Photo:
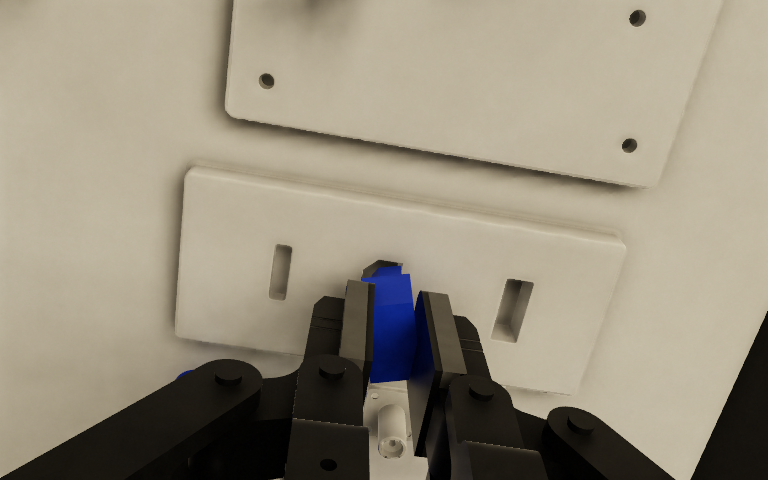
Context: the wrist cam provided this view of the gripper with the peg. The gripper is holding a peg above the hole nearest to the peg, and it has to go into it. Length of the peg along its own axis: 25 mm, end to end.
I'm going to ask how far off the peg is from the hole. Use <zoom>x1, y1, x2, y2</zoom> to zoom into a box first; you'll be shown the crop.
<zoom>310, 210, 470, 370</zoom>
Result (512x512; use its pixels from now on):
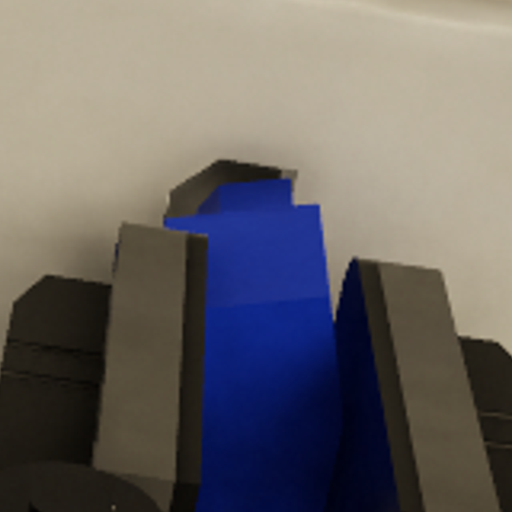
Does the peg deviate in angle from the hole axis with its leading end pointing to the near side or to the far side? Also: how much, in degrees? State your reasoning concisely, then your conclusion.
If it were straight, the peg would be seen about 28° from end-on
It's seen about 27° from end-on
Its back end leans 28 - 27 = 1° to the near side, so its leading end points to the far side
Final answer: far side, 1 degree
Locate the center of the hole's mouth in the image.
[217, 260]
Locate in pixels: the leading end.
[252, 270]
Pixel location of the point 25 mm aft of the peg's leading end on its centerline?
[260, 426]
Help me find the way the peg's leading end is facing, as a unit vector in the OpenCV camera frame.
[-0.02, -0.39, 0.92]
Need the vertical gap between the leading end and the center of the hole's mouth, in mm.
1.0 mm
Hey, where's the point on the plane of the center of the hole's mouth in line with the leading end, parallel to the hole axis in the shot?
[252, 265]
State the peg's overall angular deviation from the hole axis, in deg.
1 degree
